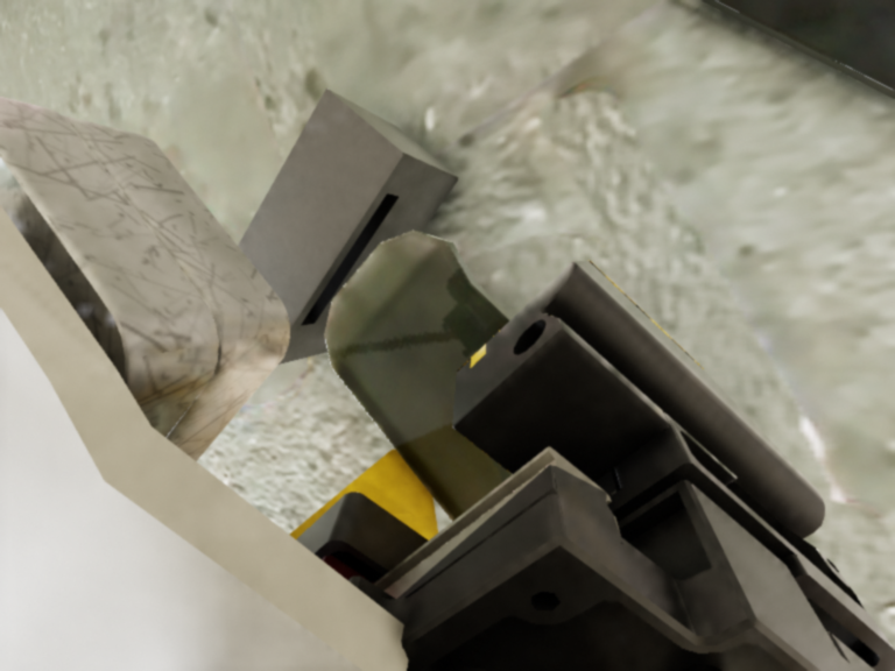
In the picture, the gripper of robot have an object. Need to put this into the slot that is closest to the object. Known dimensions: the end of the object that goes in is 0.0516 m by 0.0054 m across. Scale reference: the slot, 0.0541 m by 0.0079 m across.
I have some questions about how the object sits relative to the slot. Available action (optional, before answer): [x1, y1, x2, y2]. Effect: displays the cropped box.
[300, 110, 670, 480]
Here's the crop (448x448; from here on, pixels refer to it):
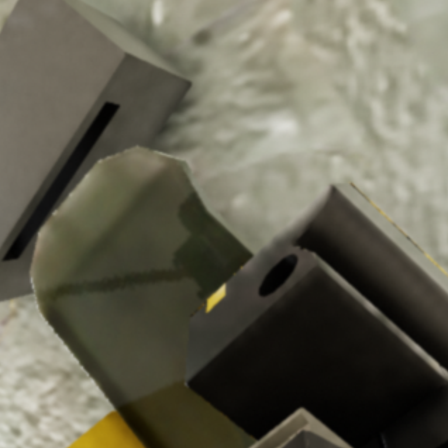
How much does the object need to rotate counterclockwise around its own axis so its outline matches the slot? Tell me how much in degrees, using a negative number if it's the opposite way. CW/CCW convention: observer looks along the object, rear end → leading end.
-1
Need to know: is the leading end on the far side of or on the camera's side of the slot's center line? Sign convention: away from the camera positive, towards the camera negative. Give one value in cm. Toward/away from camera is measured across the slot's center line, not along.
-0.53
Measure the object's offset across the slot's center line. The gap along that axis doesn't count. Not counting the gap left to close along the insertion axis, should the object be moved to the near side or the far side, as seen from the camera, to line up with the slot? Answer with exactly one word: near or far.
far
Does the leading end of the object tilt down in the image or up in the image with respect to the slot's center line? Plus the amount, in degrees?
Up, 5°
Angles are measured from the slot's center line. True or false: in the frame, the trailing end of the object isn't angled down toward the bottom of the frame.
False
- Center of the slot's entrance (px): (58, 185)
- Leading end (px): (70, 197)
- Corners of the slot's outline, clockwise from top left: (106, 101), (120, 105), (18, 258), (0, 261)
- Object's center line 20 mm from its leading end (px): (118, 253)
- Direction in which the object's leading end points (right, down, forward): [-0.65, -0.73, 0.20]
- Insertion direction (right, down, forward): [-0.72, -0.66, 0.21]
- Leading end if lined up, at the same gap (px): (76, 202)
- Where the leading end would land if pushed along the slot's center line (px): (51, 180)
